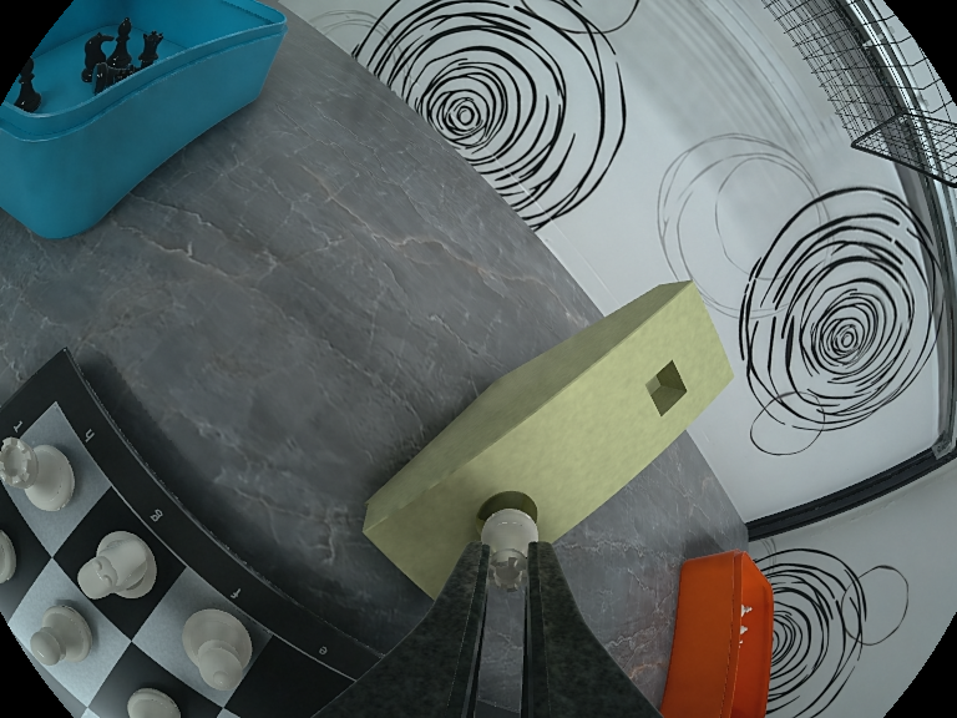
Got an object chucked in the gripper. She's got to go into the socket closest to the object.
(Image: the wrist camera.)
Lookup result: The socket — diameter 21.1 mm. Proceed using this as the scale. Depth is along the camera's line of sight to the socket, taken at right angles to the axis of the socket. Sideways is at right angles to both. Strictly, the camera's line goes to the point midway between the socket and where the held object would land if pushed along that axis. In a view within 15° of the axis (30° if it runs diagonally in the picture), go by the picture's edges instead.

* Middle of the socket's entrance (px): (507, 519)
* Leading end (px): (509, 532)
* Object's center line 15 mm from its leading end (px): (508, 553)
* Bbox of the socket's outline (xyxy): [475, 490, 537, 545]
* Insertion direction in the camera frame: [-0.17, -0.08, 0.98]
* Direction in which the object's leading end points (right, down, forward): [0.10, 0.01, 1.00]
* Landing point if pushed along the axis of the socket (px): (508, 528)
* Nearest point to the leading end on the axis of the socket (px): (509, 522)
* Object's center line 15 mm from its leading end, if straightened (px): (522, 556)
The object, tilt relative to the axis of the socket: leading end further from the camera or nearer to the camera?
Further
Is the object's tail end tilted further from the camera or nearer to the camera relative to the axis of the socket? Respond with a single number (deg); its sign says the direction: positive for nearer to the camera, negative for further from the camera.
11
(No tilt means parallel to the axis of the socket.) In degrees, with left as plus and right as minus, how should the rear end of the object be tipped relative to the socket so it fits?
-12°
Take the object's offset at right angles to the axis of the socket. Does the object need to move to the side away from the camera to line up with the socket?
No
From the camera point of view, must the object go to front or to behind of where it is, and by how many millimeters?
To front, 3.5 mm
